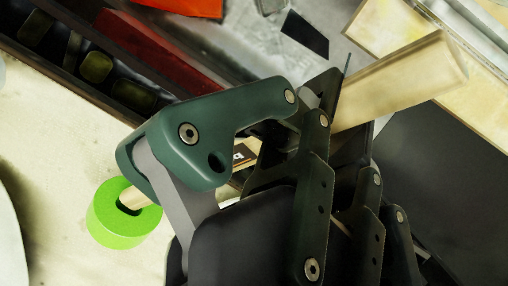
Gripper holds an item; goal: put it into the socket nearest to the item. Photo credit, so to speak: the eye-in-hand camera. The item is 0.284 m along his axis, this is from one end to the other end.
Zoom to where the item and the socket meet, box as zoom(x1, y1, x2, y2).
zoom(100, 160, 200, 260)
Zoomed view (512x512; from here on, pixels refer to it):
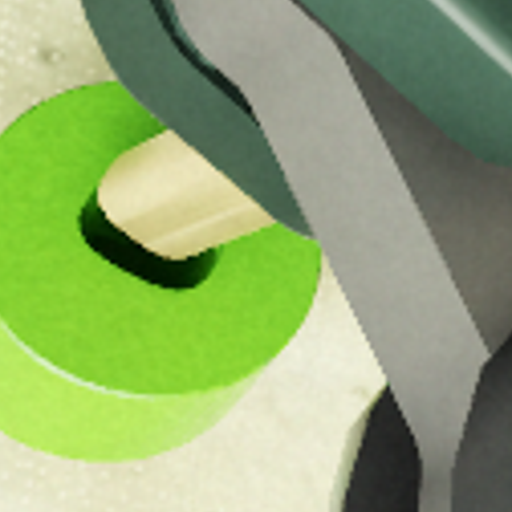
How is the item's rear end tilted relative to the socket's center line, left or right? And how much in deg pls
15 degrees right
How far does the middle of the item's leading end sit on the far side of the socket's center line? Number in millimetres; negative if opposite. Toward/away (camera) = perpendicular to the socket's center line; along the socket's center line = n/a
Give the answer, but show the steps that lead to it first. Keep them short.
Leading end at (157, 204), socket at (153, 230)
Gap along the axis ≈ 5.5 mm
Pushed straight in, it lands at (148, 218)
Its miss has a component of 8.2 px farther from the camera
Scale that way ≈ 4.91 px/mm
Offset = 8.2 / 4.91 = 1.7 mm
Final answer: 1.7
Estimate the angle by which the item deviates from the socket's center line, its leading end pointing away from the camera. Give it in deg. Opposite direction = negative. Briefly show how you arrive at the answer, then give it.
Leading end at (157, 204)
20 mm back along its center line: (207, 182)
If it were straight, that would be at (193, 150)
The difference has a component of 16.7 px closer to the camera
At about 4.98 px/mm, that's 16.7 / 4.98 = 3.4 mm
Its rear end leans asin(3.4 / 20) = 10° that way, so its leading end points farther from the camera
Final answer: 10
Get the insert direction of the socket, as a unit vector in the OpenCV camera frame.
[-0.53, 0.57, 0.63]
